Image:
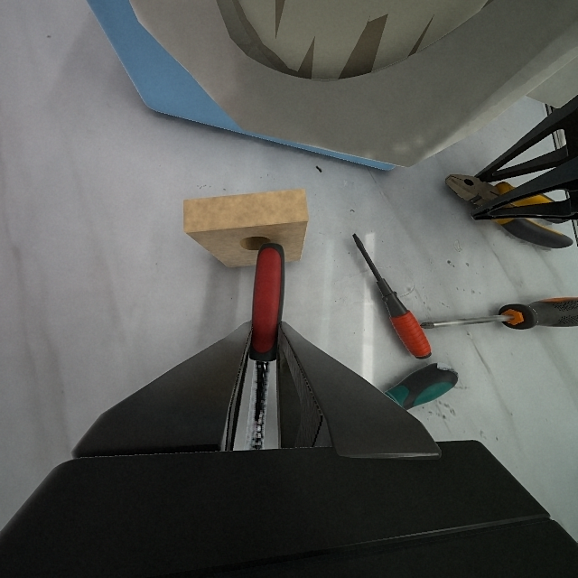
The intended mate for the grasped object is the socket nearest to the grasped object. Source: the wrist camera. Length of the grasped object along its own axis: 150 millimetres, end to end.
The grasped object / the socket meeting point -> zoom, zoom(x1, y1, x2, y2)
zoom(210, 200, 370, 360)
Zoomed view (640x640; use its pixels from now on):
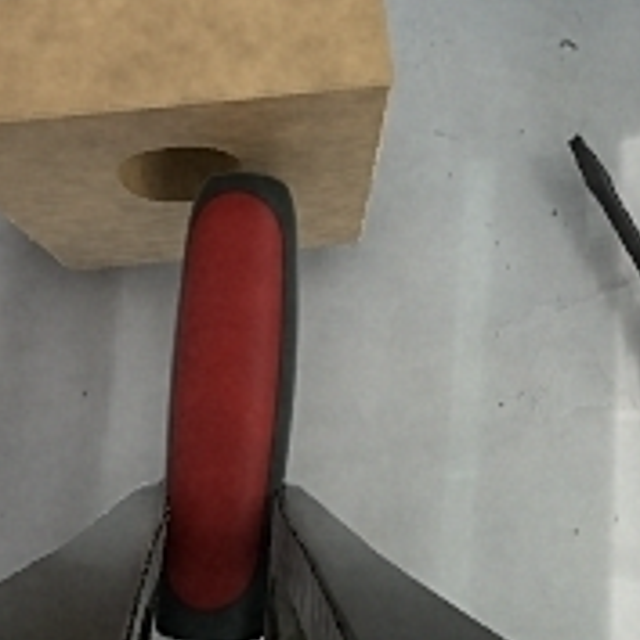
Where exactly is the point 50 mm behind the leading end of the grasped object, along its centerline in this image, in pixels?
(217, 502)
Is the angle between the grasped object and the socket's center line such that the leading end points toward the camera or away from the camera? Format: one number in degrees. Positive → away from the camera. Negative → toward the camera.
0
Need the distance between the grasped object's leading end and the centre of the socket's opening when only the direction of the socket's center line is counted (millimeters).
0.9 mm
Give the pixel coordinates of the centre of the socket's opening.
(183, 176)
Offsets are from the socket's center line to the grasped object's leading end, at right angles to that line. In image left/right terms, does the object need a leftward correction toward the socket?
Yes
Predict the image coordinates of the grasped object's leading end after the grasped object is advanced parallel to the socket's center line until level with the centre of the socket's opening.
(248, 173)
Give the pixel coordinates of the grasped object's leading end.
(248, 178)
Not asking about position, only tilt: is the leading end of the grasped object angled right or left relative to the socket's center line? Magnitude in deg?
Right, 10 degrees
